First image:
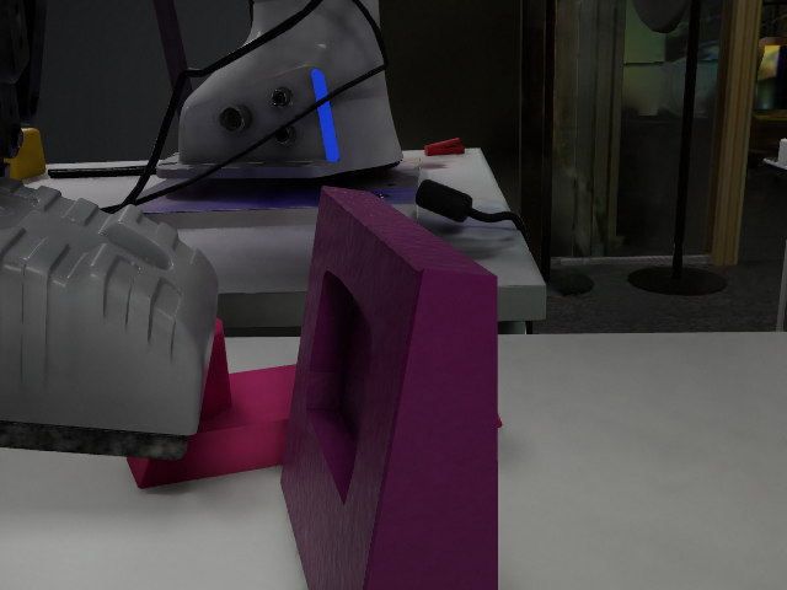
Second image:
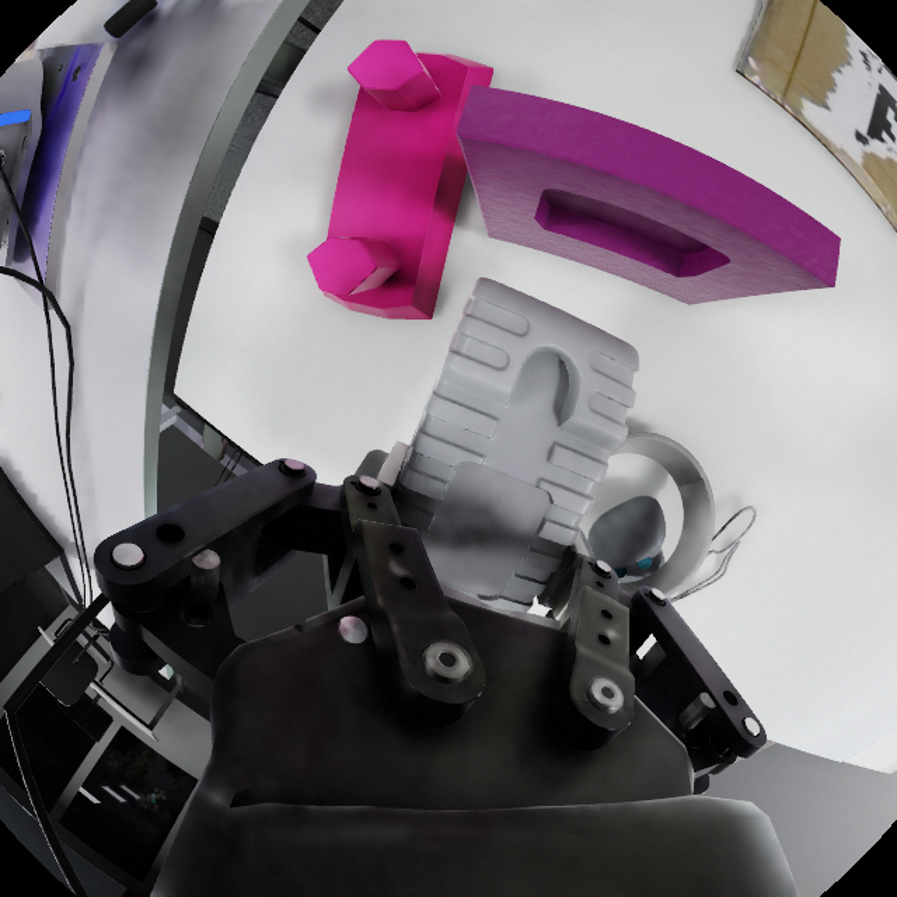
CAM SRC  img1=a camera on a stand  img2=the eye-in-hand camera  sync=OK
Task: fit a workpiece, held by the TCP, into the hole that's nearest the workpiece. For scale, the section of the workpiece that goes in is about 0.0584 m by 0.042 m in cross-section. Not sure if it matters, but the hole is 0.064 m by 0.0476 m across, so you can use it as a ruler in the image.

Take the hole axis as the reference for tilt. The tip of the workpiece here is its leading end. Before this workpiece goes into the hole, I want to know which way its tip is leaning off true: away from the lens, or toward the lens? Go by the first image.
Toward the lens

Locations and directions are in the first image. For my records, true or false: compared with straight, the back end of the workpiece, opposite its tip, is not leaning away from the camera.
False

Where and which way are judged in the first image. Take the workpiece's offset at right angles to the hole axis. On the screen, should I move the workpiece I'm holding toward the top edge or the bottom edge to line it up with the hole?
bottom

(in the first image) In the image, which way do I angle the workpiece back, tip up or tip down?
Tip up

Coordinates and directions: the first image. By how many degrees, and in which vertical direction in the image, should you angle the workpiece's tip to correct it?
2.5° up

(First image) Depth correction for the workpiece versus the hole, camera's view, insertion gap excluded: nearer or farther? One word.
nearer

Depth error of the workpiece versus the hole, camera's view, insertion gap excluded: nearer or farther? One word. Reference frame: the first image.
farther
